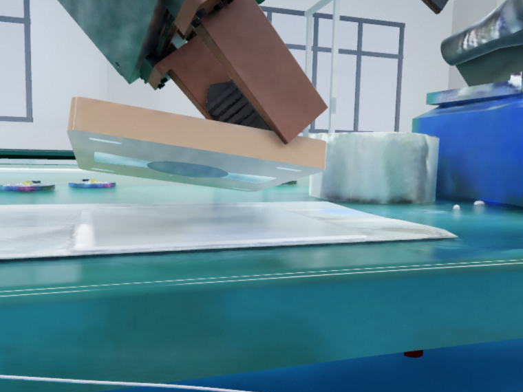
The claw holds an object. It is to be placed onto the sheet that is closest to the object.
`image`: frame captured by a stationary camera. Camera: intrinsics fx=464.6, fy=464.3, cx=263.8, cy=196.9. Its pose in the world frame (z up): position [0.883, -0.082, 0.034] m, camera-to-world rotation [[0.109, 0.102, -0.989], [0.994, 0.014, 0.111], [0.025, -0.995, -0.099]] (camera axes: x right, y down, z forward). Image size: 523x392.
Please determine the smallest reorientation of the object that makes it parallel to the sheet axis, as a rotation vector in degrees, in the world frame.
[5, 12, 0]
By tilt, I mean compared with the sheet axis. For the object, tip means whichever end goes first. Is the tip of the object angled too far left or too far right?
Too far left
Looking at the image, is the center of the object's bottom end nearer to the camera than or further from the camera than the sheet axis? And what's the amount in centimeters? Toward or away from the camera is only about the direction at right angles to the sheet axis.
Unclear from this view: probably between 0.30 cm nearer and 1.20 cm further. I'd look again from closer, or from another side.
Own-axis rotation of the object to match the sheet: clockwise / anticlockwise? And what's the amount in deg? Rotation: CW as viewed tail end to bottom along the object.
1 degree anticlockwise
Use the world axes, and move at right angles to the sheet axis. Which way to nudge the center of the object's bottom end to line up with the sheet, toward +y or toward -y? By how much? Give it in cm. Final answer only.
0.50 cm +y
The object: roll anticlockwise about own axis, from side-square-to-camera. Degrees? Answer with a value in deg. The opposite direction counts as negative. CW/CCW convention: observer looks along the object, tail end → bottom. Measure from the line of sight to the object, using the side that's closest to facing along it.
9
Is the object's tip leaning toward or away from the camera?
It's leaning toward the camera.
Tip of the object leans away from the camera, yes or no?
No
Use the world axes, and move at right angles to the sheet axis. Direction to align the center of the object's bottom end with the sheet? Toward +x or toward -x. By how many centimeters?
Unclear from this view: probably between 0.40 cm -x and 1.10 cm +x. I'd look again from closer, or from another side.
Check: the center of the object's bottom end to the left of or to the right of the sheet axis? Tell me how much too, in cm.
0.48 cm left
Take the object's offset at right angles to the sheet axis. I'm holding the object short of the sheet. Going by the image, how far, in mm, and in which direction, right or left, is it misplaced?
4.8 mm, left
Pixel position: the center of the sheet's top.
[195, 217]
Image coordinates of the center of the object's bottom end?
[186, 169]
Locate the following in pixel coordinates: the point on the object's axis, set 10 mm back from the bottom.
[188, 150]
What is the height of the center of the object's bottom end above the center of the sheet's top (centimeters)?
2.40
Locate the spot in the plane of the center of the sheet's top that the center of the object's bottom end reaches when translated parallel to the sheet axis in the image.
[186, 216]
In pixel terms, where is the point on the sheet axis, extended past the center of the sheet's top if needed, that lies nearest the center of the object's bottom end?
[196, 170]
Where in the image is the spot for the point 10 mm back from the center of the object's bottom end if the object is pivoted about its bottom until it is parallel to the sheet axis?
[186, 149]
